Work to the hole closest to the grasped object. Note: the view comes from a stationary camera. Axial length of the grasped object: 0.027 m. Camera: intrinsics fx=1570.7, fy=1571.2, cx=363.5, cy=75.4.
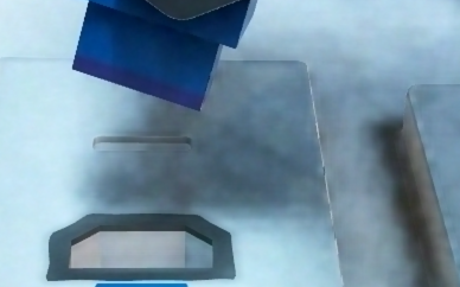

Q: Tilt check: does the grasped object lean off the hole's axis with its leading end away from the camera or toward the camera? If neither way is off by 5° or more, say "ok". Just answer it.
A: ok
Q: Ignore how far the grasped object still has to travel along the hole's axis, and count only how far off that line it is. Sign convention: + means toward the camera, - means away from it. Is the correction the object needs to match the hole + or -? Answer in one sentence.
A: The correction is +.
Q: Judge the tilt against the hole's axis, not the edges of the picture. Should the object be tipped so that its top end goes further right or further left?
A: left
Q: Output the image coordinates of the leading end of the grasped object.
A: (143, 77)
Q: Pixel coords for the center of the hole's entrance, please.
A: (142, 246)
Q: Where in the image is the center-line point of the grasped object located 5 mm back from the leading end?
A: (152, 42)
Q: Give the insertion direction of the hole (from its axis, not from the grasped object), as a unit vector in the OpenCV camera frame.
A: [-0.07, 0.89, 0.46]
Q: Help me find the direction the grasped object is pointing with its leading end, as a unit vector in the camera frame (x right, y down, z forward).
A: [-0.29, 0.86, 0.41]
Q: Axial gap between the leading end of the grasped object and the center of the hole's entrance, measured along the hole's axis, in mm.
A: 23.8 mm
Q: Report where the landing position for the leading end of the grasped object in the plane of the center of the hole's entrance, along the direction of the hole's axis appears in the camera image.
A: (142, 237)
